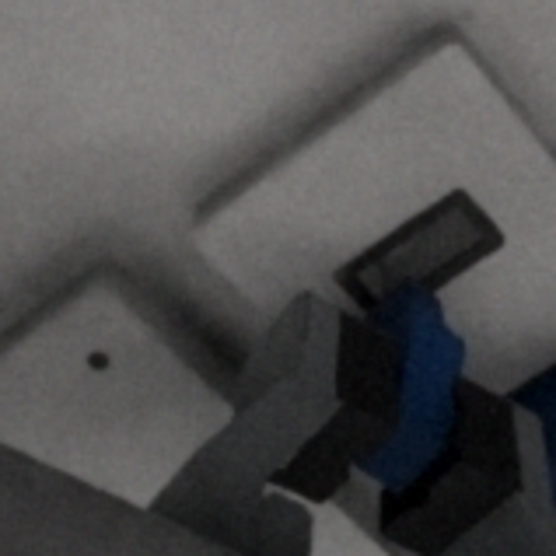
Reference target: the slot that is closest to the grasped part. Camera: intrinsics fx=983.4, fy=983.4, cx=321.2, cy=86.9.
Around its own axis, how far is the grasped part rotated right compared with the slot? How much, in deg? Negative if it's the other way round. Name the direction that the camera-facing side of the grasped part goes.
-10
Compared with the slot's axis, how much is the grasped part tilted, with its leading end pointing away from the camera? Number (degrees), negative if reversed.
0
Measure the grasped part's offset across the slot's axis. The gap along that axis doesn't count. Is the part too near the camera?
No
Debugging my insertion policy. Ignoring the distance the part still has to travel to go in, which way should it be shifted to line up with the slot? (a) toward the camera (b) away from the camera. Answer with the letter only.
a
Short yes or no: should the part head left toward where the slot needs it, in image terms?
No
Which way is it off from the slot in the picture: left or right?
Left
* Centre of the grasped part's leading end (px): (382, 327)
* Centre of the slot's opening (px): (419, 258)
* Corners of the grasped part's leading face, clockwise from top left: (325, 354), (408, 275), (440, 299), (358, 376)
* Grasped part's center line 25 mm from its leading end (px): (396, 445)
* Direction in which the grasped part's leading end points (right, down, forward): [-0.01, -0.38, 0.92]
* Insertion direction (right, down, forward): [0.01, -0.38, 0.92]
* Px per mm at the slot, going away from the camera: 5.7
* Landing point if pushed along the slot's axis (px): (381, 314)
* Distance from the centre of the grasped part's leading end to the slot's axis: 11.5 mm
